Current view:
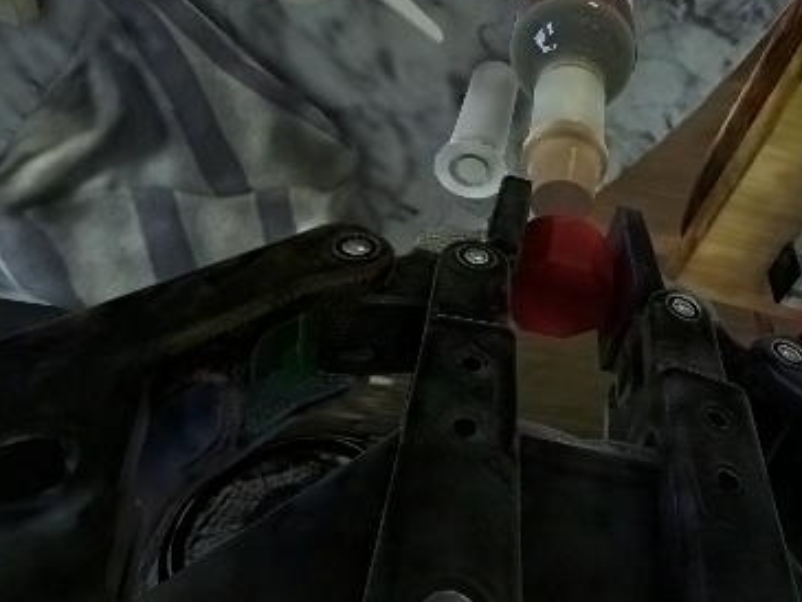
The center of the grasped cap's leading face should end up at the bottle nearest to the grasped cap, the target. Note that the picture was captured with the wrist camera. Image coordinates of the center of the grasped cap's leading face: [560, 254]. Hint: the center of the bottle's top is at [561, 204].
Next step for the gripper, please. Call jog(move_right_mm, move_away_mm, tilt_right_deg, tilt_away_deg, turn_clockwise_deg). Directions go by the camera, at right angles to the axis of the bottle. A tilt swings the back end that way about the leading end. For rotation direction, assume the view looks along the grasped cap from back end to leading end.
jog(-0.6, 8.7, 1, 4, 0)
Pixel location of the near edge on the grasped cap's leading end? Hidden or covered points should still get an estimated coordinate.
[563, 214]
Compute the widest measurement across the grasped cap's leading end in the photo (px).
101 px
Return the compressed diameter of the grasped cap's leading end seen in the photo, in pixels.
74 px
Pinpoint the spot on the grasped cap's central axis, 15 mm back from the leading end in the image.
[554, 303]
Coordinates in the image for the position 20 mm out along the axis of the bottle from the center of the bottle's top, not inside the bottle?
[557, 258]
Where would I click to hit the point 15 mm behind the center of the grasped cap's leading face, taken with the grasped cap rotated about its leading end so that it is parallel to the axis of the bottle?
[556, 306]
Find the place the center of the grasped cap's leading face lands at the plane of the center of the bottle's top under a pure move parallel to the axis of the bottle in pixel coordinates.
[565, 180]
